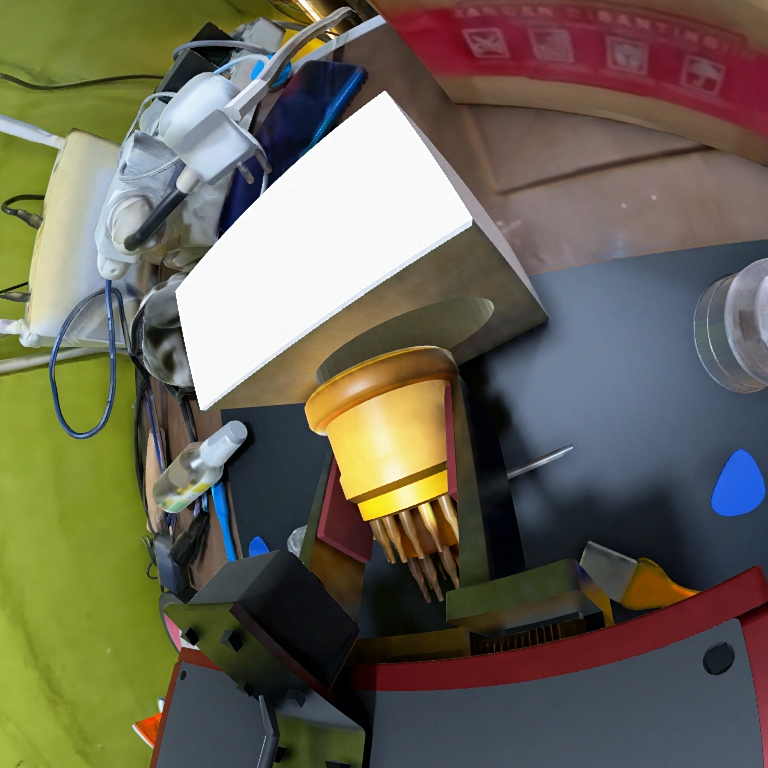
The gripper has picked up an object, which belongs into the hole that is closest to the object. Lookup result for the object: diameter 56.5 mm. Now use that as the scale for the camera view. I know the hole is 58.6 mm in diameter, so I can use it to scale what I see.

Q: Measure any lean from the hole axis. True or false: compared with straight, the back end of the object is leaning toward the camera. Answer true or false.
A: true

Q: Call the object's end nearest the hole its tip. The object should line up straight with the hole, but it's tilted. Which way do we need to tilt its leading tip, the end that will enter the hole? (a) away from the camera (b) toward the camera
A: b

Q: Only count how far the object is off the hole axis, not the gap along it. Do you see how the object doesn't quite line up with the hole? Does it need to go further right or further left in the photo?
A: It needs to go further right.

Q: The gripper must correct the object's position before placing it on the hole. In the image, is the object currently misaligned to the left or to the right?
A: To the left

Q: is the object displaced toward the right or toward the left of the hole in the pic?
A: toward the left

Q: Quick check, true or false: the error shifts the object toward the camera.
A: False

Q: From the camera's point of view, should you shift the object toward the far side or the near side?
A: The near side
